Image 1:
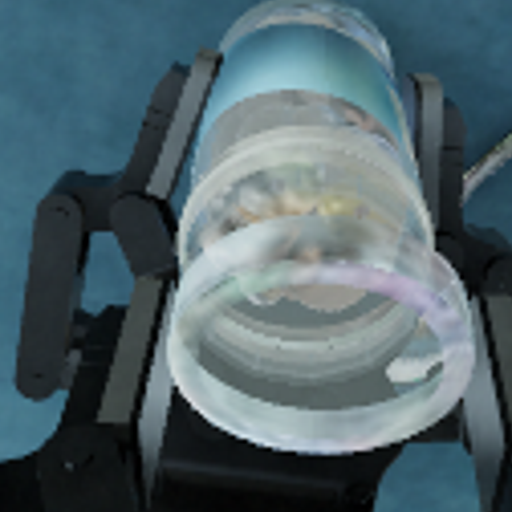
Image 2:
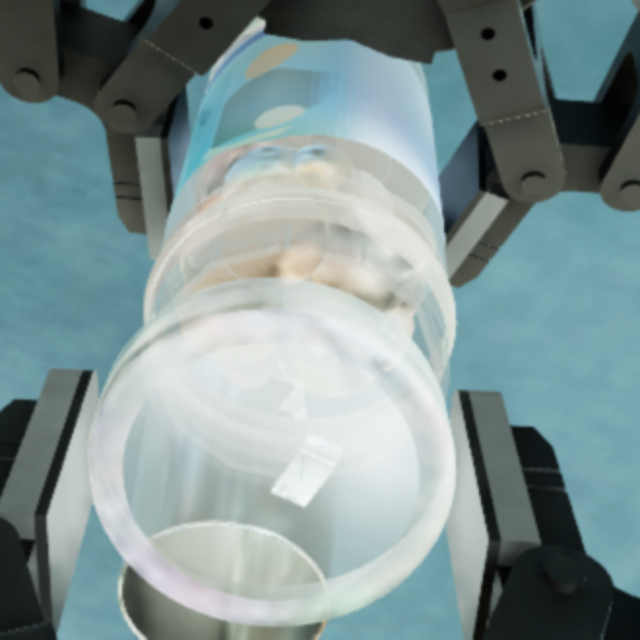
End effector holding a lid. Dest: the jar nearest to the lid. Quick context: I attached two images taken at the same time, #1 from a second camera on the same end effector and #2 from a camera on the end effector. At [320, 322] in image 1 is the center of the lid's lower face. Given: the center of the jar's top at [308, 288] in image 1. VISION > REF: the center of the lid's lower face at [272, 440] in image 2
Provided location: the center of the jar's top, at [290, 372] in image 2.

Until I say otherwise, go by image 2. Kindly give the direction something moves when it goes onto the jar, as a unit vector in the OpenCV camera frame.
[0.06, -0.51, 0.86]

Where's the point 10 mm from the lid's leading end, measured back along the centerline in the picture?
[269, 473]

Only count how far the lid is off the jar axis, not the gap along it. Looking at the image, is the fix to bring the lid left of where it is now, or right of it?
The fix is to bring it right.

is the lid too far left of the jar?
yes

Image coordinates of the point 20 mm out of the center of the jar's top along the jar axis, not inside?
[284, 450]

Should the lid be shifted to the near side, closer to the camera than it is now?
Yes

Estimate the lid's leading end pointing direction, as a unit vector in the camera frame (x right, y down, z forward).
[0.04, -0.36, 0.93]

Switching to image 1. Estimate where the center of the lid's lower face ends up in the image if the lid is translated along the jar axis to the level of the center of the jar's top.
[319, 277]

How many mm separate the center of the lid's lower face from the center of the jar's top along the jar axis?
14.3 mm

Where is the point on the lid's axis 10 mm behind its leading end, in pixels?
[320, 364]

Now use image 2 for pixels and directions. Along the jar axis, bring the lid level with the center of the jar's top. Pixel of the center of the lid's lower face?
[277, 384]

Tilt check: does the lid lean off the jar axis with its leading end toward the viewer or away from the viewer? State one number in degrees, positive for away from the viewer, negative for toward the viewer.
10

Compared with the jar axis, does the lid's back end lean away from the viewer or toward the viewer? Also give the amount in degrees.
10° toward

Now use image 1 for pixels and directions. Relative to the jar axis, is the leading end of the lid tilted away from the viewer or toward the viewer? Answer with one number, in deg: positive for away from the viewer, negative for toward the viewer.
-10

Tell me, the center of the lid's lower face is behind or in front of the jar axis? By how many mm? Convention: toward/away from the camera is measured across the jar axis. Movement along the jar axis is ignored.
2.8 mm in front
